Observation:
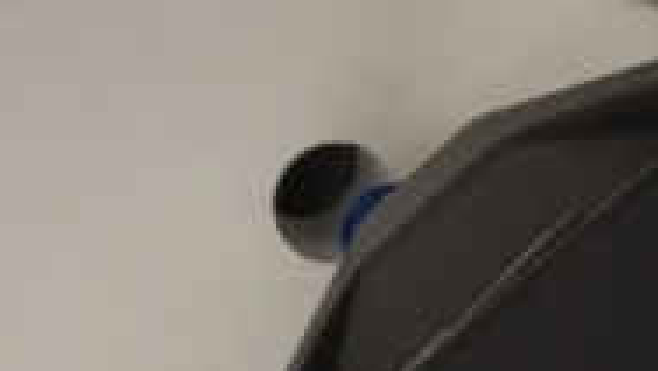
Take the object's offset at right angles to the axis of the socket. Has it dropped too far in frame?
Yes

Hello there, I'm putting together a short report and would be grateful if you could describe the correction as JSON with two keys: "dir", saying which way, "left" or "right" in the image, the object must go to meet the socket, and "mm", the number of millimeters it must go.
{"dir": "left", "mm": 3.2}

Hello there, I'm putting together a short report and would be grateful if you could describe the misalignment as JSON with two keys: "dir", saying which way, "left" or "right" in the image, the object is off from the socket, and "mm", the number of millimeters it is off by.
{"dir": "right", "mm": 3.2}

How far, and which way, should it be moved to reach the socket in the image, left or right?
3.2 mm left

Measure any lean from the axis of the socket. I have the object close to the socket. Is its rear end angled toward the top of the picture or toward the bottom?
Top

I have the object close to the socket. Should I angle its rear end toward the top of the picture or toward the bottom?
Bottom
